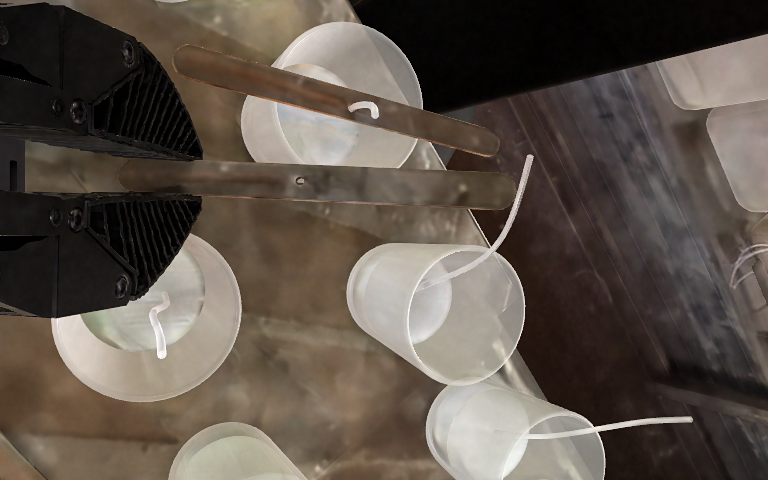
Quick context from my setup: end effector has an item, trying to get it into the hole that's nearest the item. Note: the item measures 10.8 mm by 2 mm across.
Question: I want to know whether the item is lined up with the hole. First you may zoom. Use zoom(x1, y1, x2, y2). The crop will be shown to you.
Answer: zoom(0, 0, 310, 310)
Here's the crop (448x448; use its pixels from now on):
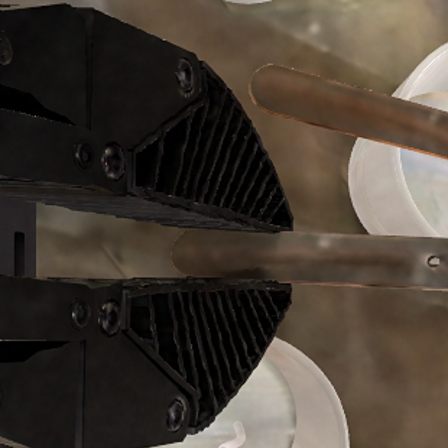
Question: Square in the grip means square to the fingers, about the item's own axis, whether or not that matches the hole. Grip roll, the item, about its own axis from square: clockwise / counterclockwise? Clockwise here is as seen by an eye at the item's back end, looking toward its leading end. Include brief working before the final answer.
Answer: Across its leading end, its midline runs from (170, 269) to (175, 235)
Square in the fingers, that would run from (172, 269) to (173, 234)
So it's rolled about 11° clockwise
Answer: Clockwise
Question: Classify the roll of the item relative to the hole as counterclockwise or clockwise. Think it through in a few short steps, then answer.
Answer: Across its leading end, its midline runs from (170, 269) to (175, 235)
Matched to the hole, that would run from (172, 269) to (173, 234)
So it's rolled about 11° clockwise
Answer: Clockwise
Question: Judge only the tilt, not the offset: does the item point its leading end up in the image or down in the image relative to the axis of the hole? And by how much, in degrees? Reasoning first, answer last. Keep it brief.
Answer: Leading end at (172, 252)
50 mm back along its center line: (402, 262)
If it were straight, that would be at (403, 258)
The difference has a component of 4.2 px down in the image
At about 4.87 px/mm, that's 4.2 / 4.87 = 0.9 mm
Its back end leans asin(0.9 / 50) = 1° that way, so its leading end points up in the image
Answer: Up, 1 deg
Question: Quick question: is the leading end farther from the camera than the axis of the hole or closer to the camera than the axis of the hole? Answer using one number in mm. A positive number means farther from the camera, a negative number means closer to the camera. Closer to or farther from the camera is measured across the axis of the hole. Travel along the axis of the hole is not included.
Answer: 0.4
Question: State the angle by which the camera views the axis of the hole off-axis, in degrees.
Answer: 53 deg
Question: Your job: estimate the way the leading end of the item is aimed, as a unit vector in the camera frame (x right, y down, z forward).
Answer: [-0.99, -0.05, 0.11]
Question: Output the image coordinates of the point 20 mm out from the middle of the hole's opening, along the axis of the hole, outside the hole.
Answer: (107, 262)
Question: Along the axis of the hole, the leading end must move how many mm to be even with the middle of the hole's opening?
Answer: 34.4 mm
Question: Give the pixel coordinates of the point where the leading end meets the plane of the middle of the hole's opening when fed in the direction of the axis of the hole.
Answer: (20, 248)
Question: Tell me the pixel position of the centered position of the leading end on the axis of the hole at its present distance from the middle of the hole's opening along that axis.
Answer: (171, 263)
